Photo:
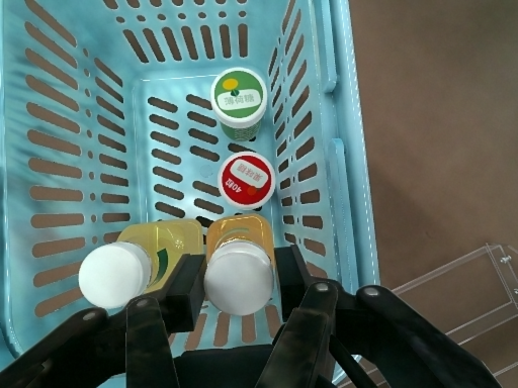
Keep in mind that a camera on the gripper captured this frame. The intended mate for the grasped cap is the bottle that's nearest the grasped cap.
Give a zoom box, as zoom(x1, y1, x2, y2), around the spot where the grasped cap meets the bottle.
zoom(180, 220, 290, 330)
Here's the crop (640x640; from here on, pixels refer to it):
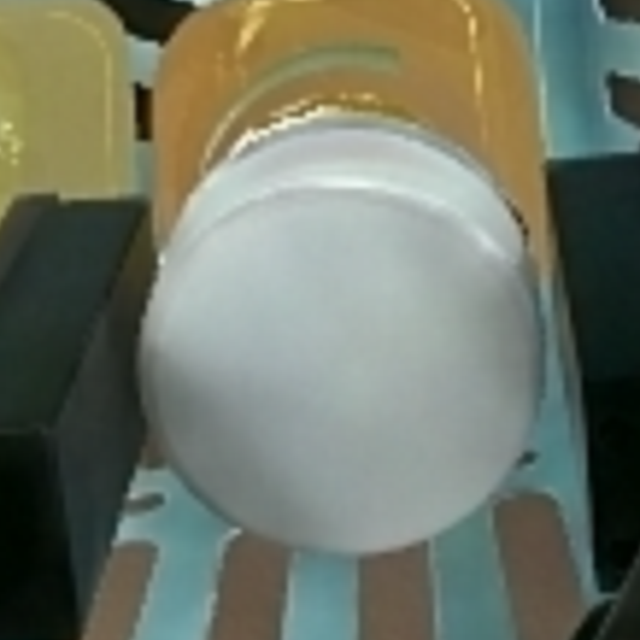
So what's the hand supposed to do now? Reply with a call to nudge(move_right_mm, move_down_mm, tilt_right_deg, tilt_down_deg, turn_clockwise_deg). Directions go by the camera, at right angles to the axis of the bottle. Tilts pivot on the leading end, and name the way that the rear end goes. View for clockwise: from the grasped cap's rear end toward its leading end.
nudge(-1.4, -1.8, 1, -14, 0)
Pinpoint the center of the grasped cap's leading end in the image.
x=350, y=293
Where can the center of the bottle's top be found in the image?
x=339, y=261
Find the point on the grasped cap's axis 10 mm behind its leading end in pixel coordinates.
x=345, y=340
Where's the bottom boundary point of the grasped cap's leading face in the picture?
x=351, y=466
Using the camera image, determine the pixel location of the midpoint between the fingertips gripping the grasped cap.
x=356, y=244
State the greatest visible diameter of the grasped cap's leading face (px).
377
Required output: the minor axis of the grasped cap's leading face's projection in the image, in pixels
350
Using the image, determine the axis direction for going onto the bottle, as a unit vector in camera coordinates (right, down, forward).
[-0.05, 0.06, 1.00]
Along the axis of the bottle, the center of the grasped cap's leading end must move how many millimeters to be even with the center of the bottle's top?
Hard to tell when looking along the axis: probably 0 to 11 mm. A look from the side would settle it.
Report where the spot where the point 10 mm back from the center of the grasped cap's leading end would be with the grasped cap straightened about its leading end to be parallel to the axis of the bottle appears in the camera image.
x=348, y=316
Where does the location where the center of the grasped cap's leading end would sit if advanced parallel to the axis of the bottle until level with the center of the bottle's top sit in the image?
x=352, y=278
